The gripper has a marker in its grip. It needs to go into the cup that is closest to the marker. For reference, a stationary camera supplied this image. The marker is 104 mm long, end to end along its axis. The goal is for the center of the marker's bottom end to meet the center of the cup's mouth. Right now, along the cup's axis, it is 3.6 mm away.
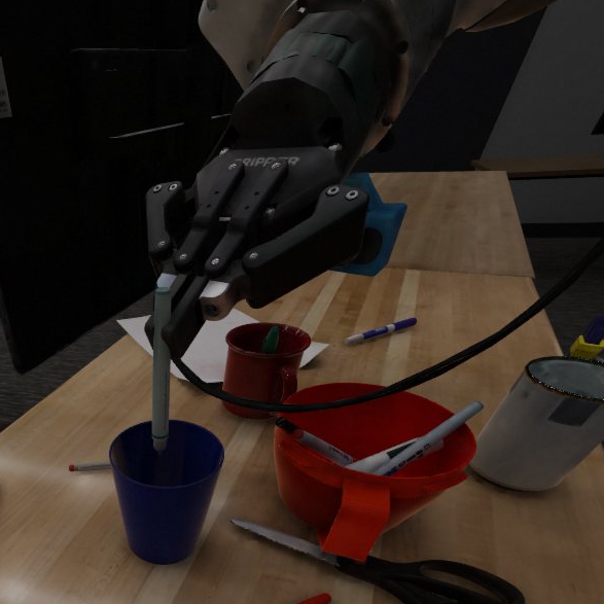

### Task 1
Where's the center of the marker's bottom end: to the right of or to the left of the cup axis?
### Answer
left
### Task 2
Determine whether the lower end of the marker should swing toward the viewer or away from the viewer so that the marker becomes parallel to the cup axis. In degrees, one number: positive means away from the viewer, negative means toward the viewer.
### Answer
0
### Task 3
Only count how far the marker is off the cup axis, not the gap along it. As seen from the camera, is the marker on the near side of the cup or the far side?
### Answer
near
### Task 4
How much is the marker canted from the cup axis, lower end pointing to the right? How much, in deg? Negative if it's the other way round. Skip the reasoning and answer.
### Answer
0
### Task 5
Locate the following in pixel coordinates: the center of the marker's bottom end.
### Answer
[159, 455]
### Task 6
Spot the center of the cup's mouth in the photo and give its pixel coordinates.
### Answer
[165, 450]
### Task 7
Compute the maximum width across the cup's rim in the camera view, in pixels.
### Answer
111 px
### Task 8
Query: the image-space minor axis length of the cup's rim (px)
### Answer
66 px
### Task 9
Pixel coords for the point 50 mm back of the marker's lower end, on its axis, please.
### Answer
[161, 387]
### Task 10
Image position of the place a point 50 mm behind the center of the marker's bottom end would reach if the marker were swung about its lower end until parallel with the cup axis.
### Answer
[161, 387]
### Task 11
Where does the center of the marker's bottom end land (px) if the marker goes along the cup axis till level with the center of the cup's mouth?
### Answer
[159, 459]
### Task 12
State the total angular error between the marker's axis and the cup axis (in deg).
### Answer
0°
